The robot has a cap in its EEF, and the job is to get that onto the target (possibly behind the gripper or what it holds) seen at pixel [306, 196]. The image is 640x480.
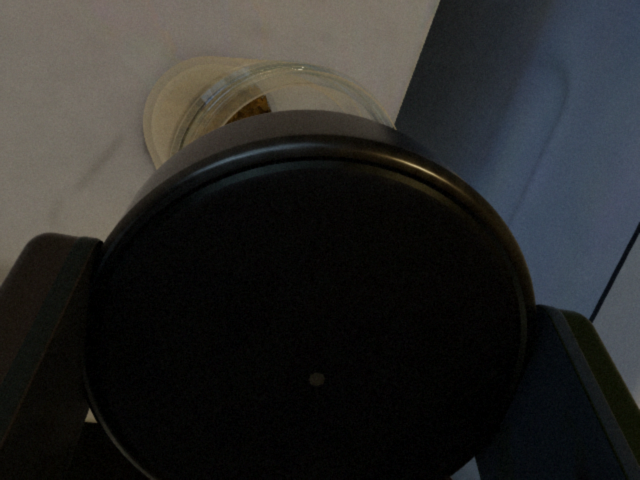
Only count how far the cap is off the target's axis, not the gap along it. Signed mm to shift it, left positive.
-11.6 mm
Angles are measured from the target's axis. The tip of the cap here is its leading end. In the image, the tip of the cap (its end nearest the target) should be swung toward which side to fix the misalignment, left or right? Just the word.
left
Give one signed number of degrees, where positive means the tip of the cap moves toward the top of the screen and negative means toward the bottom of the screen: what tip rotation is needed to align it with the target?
-3
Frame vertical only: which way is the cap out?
Toward the bottom
